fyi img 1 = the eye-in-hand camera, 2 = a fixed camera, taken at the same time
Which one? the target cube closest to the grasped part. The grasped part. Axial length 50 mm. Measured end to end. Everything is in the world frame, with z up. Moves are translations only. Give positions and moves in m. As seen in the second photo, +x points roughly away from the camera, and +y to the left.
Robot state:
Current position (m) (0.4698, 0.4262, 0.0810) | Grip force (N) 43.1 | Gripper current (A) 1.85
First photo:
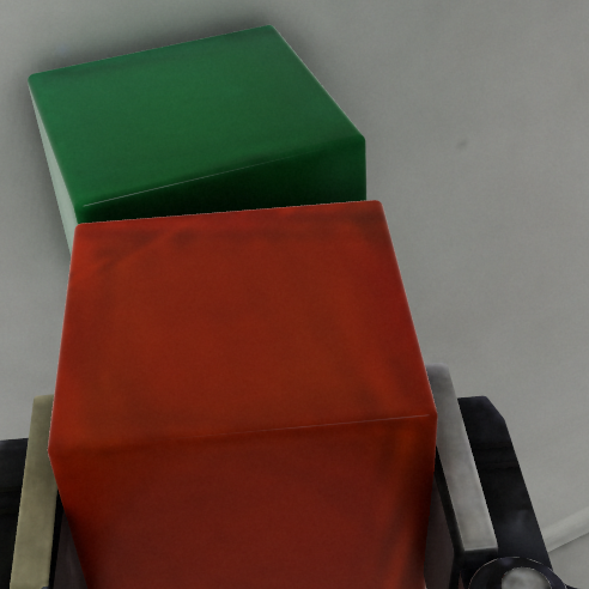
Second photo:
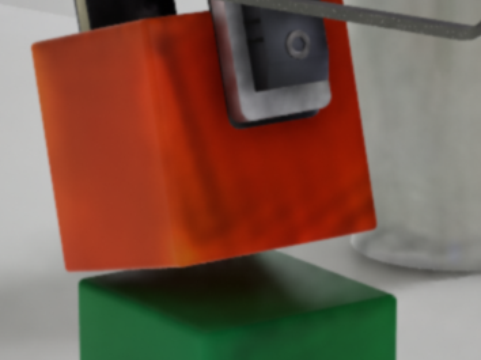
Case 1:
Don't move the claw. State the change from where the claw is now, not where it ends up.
(0.0000, 0.0000, 0.0000)
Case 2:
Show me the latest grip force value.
43.1 N
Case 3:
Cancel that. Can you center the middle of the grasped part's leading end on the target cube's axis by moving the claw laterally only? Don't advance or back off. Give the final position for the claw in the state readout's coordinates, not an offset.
(0.4693, 0.4229, 0.0810)
